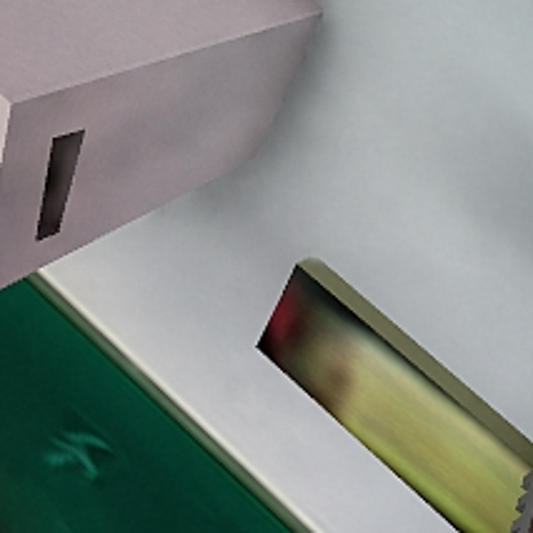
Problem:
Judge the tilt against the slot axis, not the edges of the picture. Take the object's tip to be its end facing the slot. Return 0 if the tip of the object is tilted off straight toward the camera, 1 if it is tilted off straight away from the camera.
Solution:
1

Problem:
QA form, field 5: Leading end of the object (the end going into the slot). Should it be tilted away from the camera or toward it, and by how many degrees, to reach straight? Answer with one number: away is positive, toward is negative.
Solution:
-2°

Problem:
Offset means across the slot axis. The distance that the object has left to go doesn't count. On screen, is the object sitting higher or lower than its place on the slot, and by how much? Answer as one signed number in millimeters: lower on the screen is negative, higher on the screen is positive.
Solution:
+8.4 mm

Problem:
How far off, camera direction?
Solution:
2.3 mm too far from the camera.

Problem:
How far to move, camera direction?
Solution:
2.3 mm toward the camera.

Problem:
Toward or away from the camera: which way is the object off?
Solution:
Away from the camera
